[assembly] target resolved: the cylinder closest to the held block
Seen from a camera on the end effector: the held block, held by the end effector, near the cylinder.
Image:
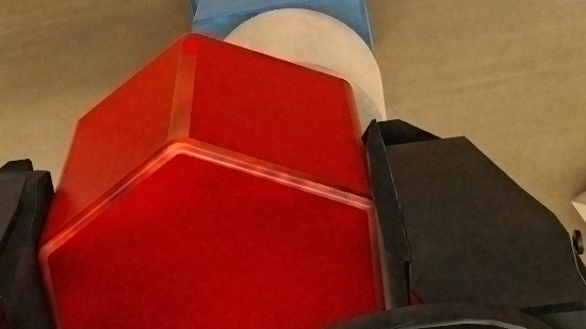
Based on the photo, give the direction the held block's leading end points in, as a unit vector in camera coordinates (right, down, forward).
[0.09, -0.38, 0.92]
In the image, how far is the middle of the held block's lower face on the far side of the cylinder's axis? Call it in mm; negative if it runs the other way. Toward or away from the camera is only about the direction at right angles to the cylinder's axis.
-1.1
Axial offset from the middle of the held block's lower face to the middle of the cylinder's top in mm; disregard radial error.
11.6 mm
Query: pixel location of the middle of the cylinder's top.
(289, 156)
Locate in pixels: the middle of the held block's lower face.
(221, 172)
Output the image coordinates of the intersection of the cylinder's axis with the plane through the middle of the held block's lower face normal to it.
(286, 188)
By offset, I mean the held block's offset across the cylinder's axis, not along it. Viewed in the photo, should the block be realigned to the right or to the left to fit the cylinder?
Right
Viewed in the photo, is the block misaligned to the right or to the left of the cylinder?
Left
